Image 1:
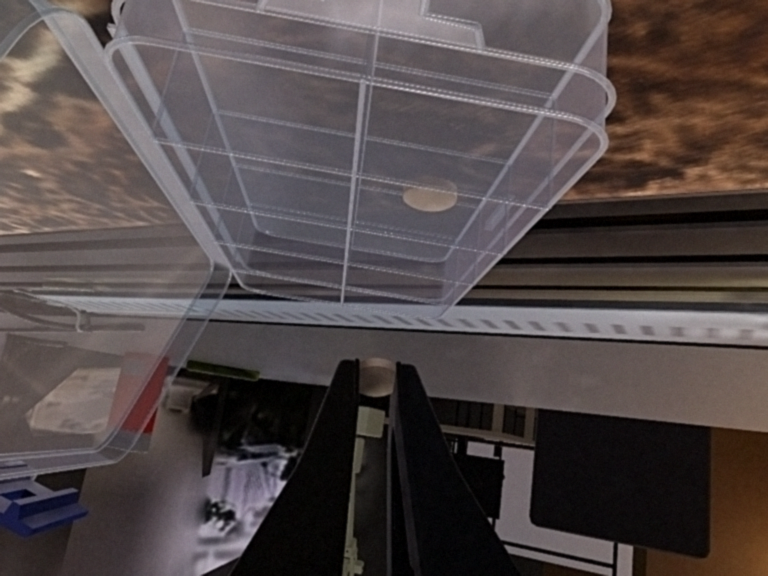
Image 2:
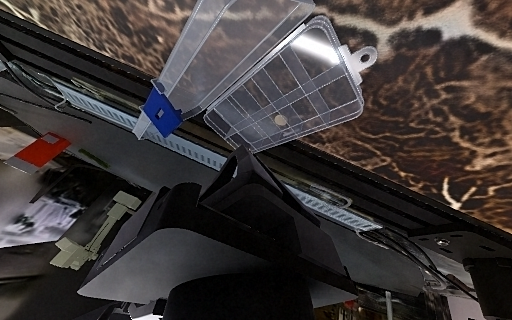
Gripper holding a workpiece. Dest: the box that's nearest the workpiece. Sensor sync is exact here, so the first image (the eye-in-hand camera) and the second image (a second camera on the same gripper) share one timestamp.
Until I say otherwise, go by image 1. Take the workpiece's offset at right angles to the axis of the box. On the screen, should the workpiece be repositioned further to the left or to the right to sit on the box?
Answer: It should be repositioned further to the right.
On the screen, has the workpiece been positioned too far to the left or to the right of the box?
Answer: It has been positioned too far to the left.
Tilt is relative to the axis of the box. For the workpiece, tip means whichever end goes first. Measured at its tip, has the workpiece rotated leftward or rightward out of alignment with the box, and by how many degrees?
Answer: Leftward, 7°
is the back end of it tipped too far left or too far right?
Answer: right
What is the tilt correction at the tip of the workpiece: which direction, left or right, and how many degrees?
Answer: Right, 7°
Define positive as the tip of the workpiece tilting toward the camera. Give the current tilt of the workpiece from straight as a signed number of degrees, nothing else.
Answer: -33
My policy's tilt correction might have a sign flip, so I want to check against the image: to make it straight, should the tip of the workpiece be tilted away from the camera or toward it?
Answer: The tip should be tilted toward the camera.
